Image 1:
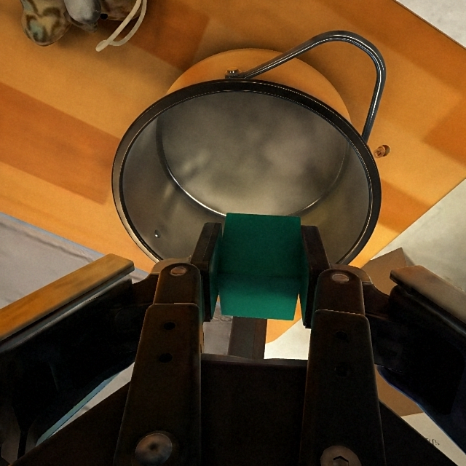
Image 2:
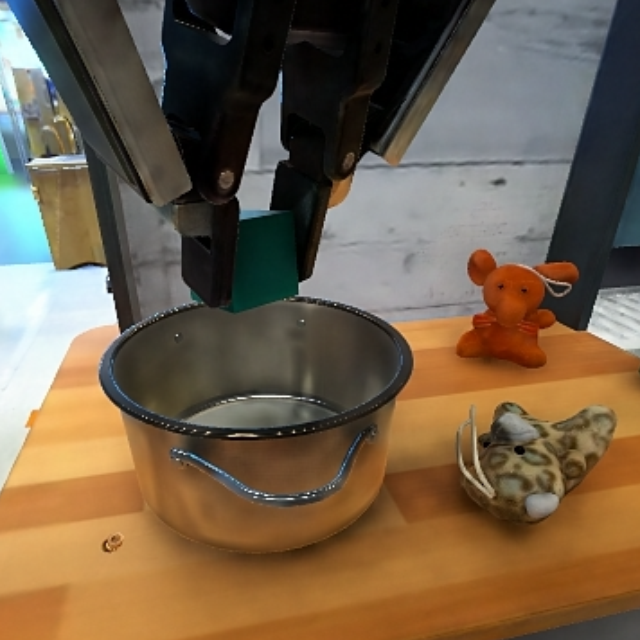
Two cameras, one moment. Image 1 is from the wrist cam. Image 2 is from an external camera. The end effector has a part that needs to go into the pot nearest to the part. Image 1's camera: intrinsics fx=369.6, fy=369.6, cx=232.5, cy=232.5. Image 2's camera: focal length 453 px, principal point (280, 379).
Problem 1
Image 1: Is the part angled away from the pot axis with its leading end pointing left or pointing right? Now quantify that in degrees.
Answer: Left, 0.9°

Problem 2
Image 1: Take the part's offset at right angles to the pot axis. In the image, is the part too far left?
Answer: No

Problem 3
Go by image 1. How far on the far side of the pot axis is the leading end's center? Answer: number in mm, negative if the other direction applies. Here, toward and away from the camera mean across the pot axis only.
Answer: -10

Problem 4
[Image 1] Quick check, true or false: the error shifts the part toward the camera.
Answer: True

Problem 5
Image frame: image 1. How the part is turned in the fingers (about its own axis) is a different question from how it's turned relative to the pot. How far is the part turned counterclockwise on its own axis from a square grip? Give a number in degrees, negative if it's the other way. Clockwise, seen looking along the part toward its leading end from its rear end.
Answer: -0.4

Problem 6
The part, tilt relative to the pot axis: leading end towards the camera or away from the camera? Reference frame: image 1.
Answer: Towards

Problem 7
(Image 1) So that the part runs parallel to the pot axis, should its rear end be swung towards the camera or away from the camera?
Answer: Towards
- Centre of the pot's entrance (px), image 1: (241, 214)
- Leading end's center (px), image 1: (262, 239)
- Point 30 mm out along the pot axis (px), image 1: (234, 258)
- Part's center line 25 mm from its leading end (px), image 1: (258, 289)
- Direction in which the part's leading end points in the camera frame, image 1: [0.11, -0.74, 0.66]
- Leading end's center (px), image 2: (244, 297)
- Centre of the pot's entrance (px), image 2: (257, 344)
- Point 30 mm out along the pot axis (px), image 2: (254, 275)
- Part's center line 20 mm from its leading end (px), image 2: (237, 242)
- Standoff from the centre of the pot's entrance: 26 mm
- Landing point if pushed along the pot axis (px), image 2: (248, 359)
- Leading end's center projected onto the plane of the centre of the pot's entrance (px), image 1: (265, 201)

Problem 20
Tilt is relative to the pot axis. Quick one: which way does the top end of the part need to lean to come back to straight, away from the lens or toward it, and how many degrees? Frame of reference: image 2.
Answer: Toward the lens, 4.5°

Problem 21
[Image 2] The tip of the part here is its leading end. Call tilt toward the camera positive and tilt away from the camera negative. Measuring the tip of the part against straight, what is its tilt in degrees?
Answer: +4.5°
